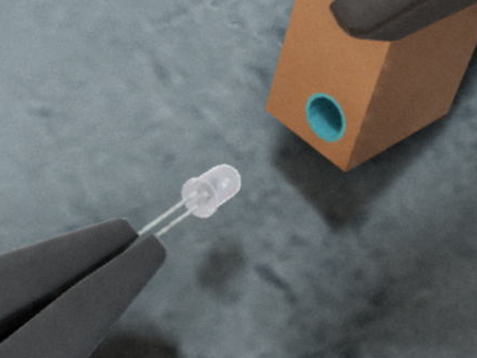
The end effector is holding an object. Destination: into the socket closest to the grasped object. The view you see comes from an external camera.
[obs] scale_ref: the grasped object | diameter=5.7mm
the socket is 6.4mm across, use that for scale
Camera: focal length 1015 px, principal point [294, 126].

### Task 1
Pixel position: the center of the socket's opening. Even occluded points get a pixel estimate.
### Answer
[325, 117]
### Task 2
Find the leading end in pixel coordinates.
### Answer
[233, 175]
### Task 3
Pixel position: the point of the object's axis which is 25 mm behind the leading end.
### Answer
[118, 251]
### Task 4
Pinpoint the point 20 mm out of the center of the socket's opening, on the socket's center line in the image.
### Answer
[228, 167]
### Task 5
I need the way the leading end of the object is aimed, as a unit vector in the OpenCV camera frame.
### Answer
[0.53, -0.35, 0.78]
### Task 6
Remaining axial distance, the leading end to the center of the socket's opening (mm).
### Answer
12.4 mm
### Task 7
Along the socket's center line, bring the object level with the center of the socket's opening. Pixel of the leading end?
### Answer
[290, 145]
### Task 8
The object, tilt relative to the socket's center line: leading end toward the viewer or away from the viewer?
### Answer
Away
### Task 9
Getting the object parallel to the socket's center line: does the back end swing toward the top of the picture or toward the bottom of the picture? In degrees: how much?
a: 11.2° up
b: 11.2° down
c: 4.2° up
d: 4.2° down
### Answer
c
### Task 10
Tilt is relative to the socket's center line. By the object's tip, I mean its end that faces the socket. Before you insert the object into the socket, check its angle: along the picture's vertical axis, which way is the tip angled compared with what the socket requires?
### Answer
Up
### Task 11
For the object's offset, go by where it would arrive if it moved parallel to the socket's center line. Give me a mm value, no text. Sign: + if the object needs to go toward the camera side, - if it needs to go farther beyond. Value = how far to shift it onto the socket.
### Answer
9.6
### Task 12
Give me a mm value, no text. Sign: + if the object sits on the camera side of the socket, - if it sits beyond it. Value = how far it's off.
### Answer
-9.6
